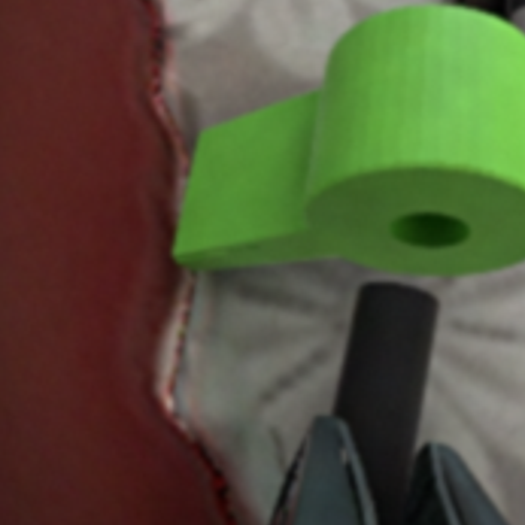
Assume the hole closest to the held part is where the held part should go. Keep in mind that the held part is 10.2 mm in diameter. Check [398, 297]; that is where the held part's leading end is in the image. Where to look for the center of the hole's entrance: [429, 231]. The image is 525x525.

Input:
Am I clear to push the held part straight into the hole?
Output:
Not yet. Swing the held part's back end 6.5 deg to the right, pivoting on its leading end. Move the held part 3.5 mm to the right and 5.7 mm away from the viewer. Then push it straight in.
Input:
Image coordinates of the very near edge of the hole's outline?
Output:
[431, 212]
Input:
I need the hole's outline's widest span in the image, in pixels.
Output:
82
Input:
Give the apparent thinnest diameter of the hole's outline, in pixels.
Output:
35
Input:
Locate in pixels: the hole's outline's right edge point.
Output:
[470, 233]
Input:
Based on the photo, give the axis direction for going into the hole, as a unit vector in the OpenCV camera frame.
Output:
[0.06, -0.93, 0.37]
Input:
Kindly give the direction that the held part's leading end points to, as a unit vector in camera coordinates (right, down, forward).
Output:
[0.17, -0.91, 0.38]
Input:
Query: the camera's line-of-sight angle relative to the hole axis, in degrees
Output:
64.8
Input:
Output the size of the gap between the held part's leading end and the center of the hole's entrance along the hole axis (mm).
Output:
11.8
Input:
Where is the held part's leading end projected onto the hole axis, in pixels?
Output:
[425, 313]
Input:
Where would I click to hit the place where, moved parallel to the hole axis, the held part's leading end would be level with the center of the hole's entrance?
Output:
[404, 210]
